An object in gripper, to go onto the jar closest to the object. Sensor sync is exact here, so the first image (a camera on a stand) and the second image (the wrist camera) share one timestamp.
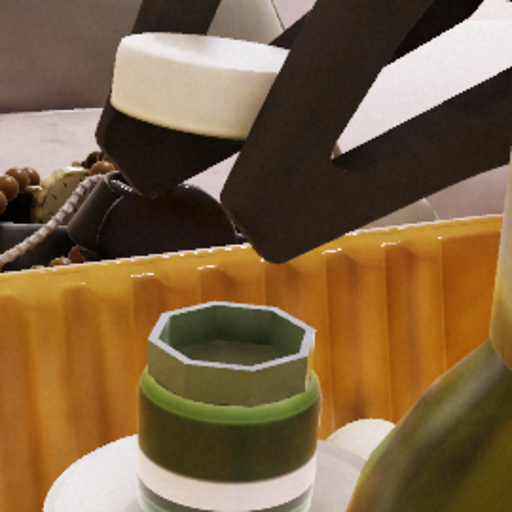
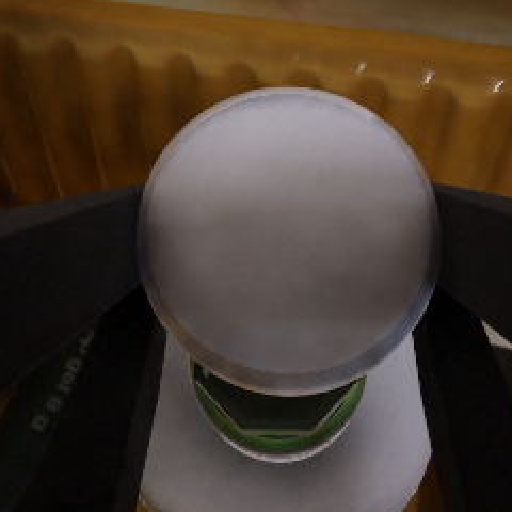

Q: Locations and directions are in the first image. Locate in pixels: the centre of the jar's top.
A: (233, 333)

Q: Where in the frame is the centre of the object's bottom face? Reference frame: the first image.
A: (220, 117)

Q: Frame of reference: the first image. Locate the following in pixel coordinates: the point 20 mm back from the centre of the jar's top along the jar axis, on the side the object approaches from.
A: (237, 211)

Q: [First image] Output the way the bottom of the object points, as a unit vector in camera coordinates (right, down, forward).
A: [-0.13, 0.93, 0.36]

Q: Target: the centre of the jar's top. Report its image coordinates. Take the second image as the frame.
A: (277, 343)

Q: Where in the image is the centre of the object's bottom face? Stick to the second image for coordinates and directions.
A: (287, 245)

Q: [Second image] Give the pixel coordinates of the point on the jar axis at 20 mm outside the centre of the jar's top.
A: (273, 303)

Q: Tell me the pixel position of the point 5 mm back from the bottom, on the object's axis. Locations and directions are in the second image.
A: (287, 233)

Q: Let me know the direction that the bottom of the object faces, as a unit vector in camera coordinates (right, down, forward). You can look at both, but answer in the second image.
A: [0.03, 0.40, 0.92]

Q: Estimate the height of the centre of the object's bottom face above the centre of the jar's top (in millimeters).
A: 34.2 mm

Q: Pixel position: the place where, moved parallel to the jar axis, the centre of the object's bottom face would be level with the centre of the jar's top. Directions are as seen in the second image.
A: (289, 327)

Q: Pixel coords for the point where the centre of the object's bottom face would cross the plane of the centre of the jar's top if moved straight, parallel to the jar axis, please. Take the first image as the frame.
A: (214, 332)

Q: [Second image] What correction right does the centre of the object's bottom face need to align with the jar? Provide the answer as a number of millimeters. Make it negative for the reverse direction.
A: -1.9

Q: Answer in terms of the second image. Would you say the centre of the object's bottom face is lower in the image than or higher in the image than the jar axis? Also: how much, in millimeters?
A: Higher, 2.3 mm

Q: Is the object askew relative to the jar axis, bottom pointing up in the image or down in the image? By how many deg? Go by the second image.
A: Up, 7 deg

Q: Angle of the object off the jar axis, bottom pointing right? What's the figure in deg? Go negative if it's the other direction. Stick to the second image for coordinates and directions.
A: 0

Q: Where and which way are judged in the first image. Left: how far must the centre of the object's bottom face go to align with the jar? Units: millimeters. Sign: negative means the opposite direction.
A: -3.0

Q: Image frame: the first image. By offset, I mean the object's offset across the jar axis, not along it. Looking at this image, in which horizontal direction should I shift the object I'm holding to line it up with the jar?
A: To the right.

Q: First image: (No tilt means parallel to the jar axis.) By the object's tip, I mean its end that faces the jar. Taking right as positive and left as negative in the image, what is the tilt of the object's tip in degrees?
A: -5°

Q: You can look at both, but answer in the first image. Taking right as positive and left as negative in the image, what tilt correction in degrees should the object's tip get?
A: 5°
